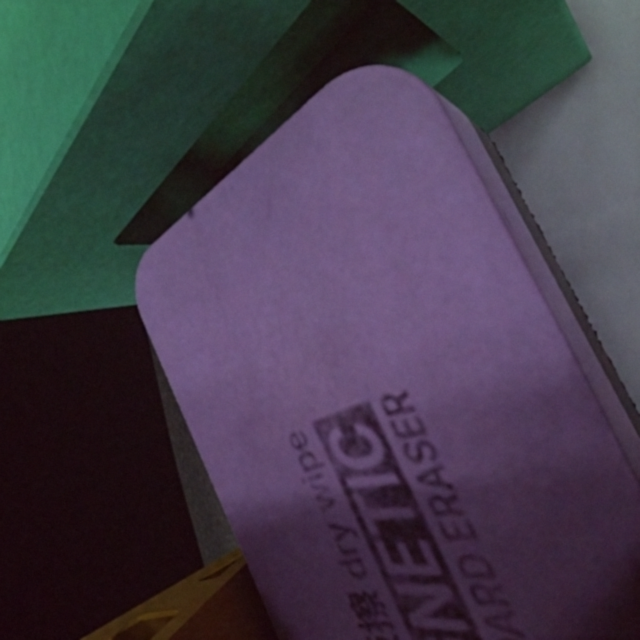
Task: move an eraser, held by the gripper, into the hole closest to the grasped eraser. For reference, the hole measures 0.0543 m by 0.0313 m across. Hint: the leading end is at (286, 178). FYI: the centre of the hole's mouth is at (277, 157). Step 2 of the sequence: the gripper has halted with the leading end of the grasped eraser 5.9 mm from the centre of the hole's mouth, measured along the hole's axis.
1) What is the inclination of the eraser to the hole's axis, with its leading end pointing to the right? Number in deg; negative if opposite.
-1

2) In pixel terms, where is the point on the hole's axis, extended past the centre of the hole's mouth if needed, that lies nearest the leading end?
(292, 189)

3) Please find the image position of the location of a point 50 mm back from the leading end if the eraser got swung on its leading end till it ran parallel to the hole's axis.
(438, 512)

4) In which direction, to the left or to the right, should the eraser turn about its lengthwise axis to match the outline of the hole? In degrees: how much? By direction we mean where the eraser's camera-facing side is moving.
Left, 6°

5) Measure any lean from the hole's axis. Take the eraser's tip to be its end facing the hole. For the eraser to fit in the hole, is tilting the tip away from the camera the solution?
Yes

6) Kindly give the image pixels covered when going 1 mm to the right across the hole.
6.4

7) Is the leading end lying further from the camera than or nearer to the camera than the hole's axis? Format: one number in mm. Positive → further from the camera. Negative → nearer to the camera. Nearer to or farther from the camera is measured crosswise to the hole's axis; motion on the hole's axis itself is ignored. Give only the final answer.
-4.5

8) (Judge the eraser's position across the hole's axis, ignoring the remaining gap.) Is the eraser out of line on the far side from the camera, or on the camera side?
On the camera side, 4.5 mm.

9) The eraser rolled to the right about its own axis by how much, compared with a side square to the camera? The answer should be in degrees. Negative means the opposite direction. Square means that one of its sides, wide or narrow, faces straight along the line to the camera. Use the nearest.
-28

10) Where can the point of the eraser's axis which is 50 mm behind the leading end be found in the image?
(443, 502)
